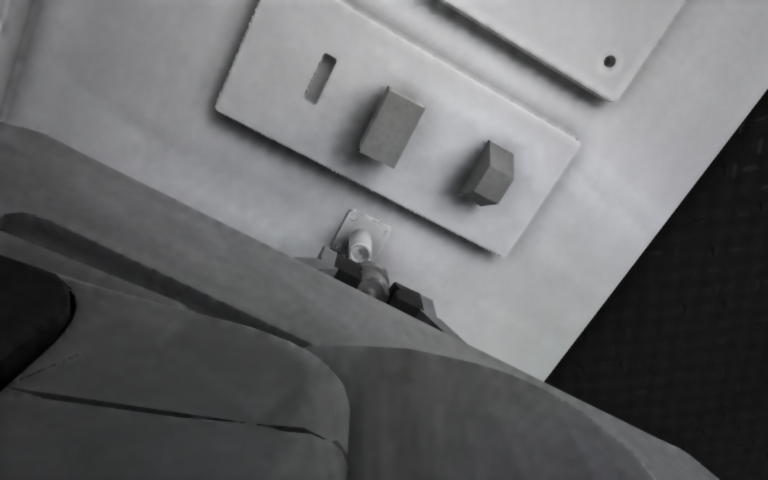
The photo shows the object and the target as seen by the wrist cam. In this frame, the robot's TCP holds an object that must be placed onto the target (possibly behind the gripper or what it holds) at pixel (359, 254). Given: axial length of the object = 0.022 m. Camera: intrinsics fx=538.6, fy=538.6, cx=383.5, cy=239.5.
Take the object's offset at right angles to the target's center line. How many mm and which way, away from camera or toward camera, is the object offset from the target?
9.6 mm away from the camera.

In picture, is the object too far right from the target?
Yes

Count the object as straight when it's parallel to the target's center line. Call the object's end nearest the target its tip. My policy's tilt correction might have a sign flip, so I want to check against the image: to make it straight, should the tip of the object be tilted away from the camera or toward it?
The tip should be tilted toward the camera.

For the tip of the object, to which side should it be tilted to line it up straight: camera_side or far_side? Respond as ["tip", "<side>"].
["tip", "camera_side"]

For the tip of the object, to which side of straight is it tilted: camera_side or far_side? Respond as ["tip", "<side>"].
["tip", "far_side"]
